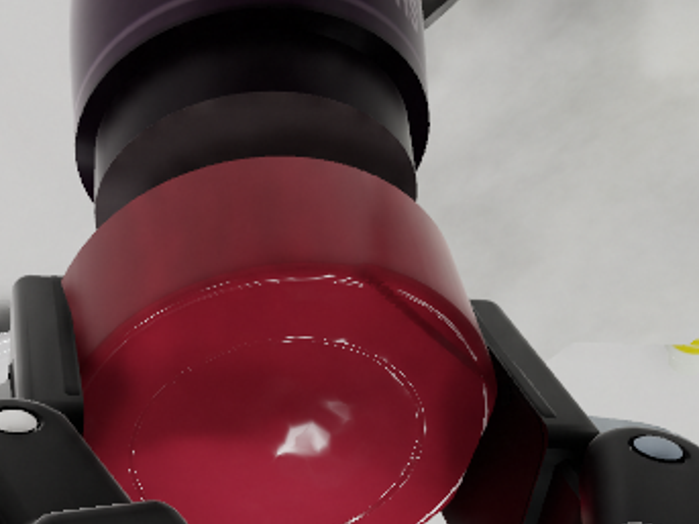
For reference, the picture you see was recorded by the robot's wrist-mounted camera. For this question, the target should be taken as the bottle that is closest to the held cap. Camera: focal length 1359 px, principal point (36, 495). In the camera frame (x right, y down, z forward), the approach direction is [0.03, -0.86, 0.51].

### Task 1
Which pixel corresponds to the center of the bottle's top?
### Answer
(253, 212)
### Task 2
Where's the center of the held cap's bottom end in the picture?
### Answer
(251, 329)
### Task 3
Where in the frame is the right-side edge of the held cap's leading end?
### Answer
(457, 300)
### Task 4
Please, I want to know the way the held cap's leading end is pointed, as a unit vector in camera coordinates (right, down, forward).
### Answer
[-0.02, -0.73, 0.68]
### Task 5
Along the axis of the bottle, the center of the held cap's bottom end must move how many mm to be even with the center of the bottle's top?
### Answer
21.2 mm
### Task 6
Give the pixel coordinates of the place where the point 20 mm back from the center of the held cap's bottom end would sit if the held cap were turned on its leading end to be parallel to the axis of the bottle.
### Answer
(259, 468)
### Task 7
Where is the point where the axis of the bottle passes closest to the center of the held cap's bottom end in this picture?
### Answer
(261, 342)
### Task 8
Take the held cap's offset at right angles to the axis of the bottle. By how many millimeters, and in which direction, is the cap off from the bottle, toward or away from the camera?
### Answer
2.9 mm toward the camera
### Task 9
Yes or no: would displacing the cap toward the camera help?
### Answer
No
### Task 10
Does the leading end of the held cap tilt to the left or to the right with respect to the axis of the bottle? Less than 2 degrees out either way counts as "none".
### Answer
Left
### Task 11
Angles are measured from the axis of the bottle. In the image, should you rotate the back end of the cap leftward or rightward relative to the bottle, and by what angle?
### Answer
Leftward, 5°
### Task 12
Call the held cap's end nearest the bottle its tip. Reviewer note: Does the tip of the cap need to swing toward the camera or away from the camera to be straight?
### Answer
The tip needs to swing 12° toward the camera.
